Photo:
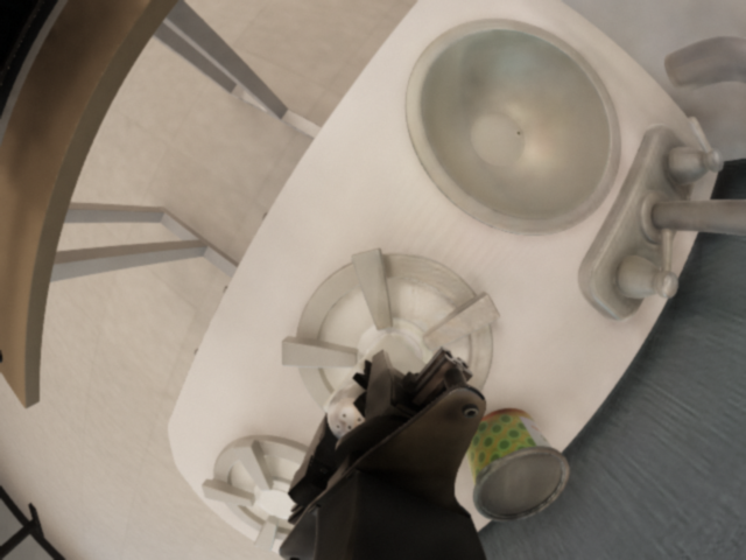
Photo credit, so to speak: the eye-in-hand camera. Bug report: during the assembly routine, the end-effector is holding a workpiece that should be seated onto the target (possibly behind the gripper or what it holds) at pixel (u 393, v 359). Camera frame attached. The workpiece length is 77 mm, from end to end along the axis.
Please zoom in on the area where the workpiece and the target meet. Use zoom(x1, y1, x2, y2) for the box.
zoom(310, 270, 520, 480)
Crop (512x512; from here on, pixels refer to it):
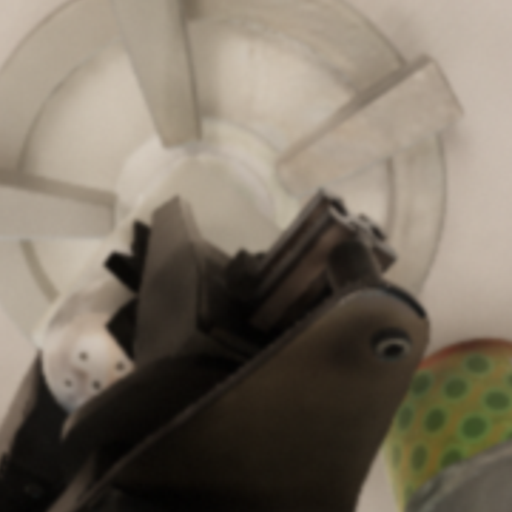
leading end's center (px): (201, 251)
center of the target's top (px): (204, 220)
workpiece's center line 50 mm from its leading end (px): (140, 326)
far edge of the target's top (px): (202, 283)
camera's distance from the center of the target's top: 21.1 cm
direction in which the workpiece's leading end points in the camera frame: [0.28, -0.02, 0.96]
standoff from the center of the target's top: 15 mm
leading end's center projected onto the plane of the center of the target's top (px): (202, 228)
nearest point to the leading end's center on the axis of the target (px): (203, 242)
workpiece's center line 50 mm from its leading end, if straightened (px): (196, 358)
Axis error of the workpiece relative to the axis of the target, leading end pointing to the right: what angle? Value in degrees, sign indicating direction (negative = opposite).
+12
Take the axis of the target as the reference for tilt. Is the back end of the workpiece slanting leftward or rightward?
It slants leftward.
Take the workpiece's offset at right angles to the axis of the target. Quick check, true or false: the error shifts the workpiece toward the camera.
False
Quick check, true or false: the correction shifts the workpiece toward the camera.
True
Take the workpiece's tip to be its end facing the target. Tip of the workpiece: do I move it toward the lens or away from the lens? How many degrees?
Toward the lens, 6°
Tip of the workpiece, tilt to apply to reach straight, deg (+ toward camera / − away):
6°
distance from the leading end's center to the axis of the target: 2 mm
